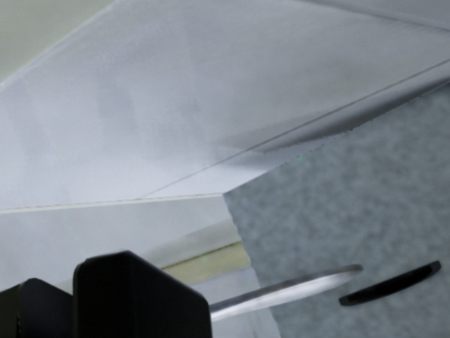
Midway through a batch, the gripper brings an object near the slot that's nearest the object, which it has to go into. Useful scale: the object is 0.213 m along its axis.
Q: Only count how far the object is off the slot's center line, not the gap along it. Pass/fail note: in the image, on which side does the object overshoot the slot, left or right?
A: Left
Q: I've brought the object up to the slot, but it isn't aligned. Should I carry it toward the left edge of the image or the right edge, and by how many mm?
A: The right edge, 3.6 mm
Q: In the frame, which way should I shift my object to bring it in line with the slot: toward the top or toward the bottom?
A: bottom
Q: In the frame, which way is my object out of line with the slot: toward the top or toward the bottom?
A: top
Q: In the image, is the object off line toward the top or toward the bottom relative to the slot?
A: Toward the top
